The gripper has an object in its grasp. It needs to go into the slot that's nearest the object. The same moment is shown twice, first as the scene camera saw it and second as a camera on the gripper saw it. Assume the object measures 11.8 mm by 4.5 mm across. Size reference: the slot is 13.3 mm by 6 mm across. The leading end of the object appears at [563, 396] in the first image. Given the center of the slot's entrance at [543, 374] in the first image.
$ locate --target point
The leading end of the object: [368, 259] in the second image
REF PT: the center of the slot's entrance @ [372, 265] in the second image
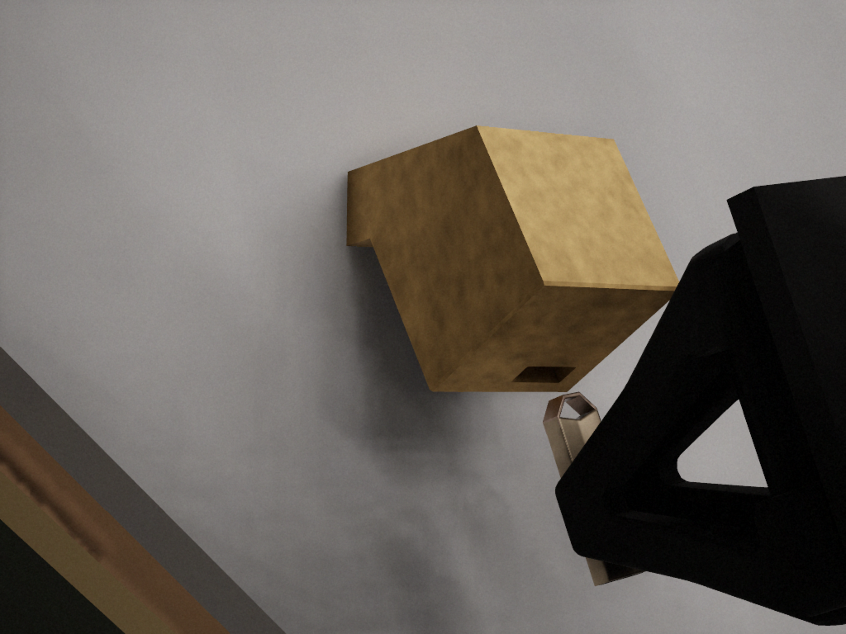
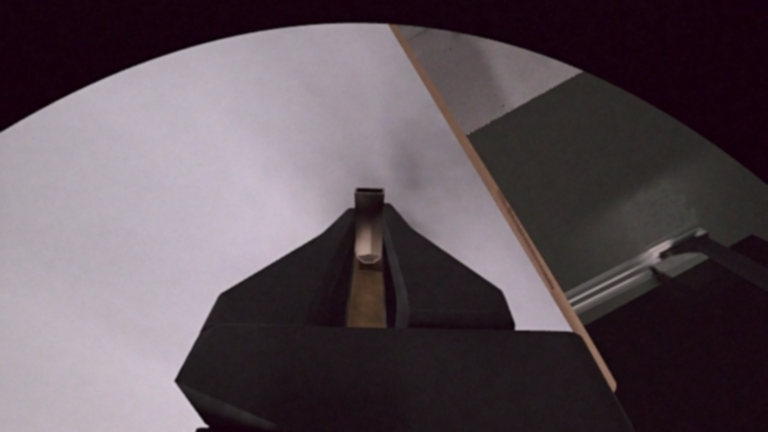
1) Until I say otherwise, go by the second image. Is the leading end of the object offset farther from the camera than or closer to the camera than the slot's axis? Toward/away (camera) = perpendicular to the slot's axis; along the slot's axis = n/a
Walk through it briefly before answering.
The second image: leading end at [368, 259], slot at [372, 265]
The first image: leading end at [563, 396], slot at [543, 374]
Let g be the gap along the axis, d the offset away from the second image's camera, and s the offset to the right in the second image
s ≈ -2.5 mm
In the second image it looks 1.8 mm out along the axis: 0.51 g + 0.86 d + 0.01 s = 1.8
In the first image it looks 5.4 mm out along the axis: 0.92 g + 0.2 d - 0.34 s = 5.4
Solving: g = 5.1 mm, d = -0.9 mm
Answer: closer
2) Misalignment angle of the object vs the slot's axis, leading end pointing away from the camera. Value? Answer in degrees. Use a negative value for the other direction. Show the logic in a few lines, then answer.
Leading end at [368, 259]
30 mm back along its center line: [369, 206]
If it were straight, that would be at [380, 220]
The difference has a component of 12.9 px farther from the camera
At about 1.94 px/mm, that's 12.9 / 1.94 = 6.6 mm
Its back end leans asin(6.6 / 30) = 13° that way, so its leading end points closer to the camera
Answer: -13
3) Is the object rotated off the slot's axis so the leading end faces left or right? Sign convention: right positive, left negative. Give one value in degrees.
11
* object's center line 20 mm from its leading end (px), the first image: [594, 492]
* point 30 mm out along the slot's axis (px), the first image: [599, 507]
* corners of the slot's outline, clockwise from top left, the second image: [359, 258], [386, 261], [386, 272], [358, 269]
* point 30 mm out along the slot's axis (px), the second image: [384, 228]
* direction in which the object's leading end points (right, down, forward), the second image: [-0.04, 0.81, 0.59]
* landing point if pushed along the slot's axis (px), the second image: [367, 265]
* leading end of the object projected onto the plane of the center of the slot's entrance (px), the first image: [554, 373]
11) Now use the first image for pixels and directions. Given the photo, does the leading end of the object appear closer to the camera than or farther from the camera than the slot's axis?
farther
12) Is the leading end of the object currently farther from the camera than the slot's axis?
yes
